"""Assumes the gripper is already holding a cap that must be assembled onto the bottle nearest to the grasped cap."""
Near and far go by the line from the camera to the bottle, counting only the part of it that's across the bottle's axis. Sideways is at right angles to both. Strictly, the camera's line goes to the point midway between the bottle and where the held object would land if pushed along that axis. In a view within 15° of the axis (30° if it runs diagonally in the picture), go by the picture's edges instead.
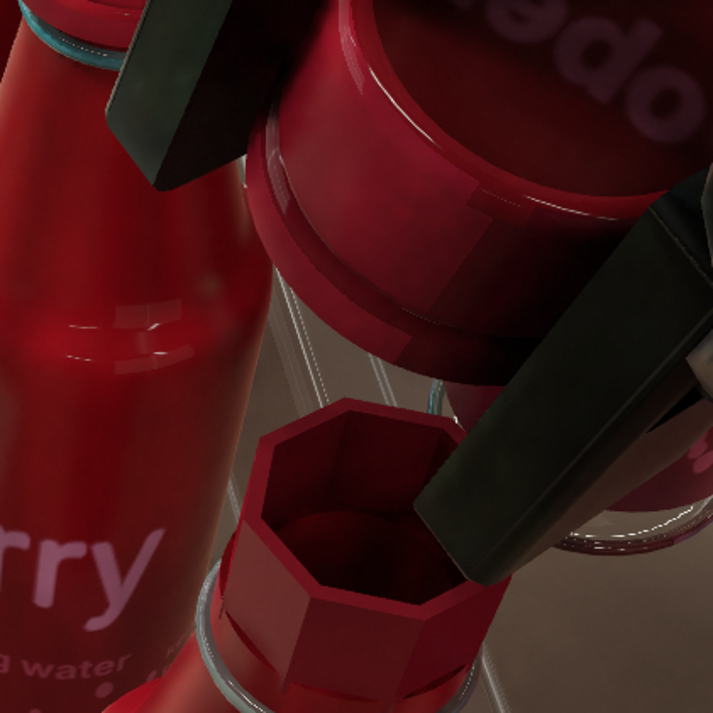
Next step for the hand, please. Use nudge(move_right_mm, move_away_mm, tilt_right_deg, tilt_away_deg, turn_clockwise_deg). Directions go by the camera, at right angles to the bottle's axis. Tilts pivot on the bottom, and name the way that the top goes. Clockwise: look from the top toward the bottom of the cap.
nudge(2.3, 3.5, -11, 8, 0)
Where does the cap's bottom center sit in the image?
(451, 201)
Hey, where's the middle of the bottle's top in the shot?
(383, 504)
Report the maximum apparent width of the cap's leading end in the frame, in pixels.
430 px
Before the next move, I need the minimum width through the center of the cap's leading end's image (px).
329 px
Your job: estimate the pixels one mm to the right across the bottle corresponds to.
12.1
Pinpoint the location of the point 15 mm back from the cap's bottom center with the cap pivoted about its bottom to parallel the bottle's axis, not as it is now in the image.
(510, 20)
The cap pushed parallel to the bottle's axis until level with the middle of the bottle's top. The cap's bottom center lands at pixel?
(346, 526)
